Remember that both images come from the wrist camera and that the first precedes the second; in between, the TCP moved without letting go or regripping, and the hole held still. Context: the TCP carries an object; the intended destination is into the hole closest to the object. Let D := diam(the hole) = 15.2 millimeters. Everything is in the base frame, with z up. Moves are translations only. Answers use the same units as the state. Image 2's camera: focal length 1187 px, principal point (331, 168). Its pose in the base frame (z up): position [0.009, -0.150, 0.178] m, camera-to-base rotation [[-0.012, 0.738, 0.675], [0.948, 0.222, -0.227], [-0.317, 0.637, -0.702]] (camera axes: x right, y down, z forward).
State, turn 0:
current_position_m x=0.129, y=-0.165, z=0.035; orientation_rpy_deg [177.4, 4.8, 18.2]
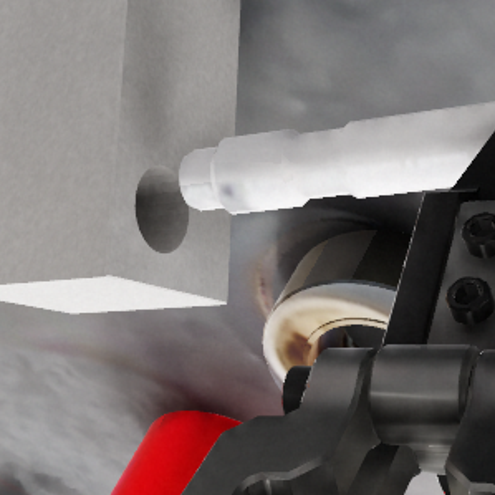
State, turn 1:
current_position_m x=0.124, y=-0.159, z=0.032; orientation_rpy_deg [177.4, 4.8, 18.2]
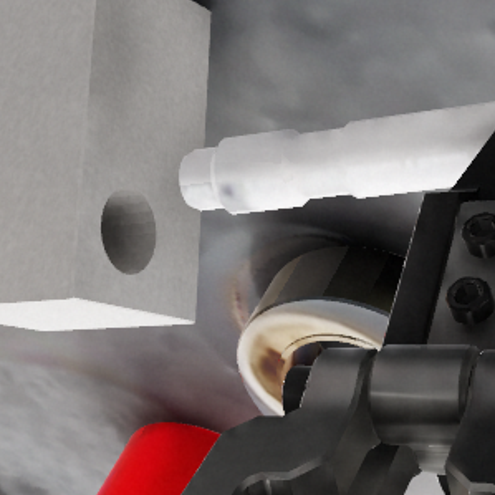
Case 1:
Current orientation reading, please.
[177.4, 4.8, 18.2]

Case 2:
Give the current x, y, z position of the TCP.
x=0.124, y=-0.159, z=0.032
